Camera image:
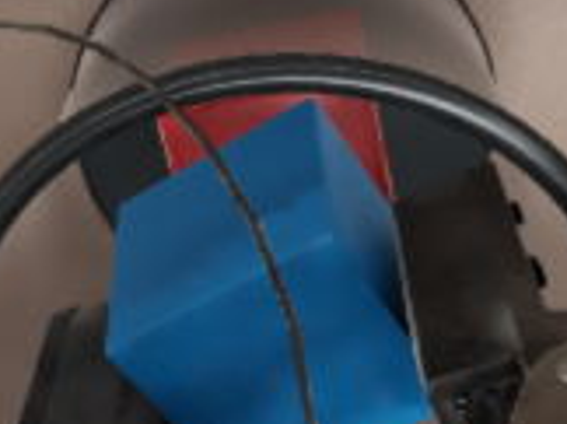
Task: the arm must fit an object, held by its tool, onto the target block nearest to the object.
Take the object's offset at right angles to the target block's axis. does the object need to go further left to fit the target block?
no

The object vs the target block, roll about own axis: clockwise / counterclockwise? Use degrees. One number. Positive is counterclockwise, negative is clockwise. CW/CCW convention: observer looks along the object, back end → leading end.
20

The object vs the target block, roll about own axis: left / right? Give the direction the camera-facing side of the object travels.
left

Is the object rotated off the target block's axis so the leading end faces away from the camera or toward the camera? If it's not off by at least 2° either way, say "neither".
toward

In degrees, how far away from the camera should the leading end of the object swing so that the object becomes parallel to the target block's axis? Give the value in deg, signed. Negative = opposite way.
8

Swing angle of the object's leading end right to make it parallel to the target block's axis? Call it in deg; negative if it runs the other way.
3

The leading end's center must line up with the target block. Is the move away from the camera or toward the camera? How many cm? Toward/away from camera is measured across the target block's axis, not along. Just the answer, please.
0.04 cm away

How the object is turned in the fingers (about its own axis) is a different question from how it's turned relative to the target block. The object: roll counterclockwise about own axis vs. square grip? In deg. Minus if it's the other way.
11

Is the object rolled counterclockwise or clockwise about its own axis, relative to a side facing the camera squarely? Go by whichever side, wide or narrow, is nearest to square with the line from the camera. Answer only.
counterclockwise
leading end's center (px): (273, 229)
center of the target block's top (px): (283, 190)
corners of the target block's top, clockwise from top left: (153, 114), (369, 69), (405, 261), (206, 299)
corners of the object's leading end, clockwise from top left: (114, 203), (312, 90), (426, 254), (240, 349)
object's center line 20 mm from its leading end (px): (280, 311)
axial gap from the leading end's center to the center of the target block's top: 1.51 cm
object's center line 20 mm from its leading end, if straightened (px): (273, 294)
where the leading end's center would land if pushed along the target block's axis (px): (273, 188)
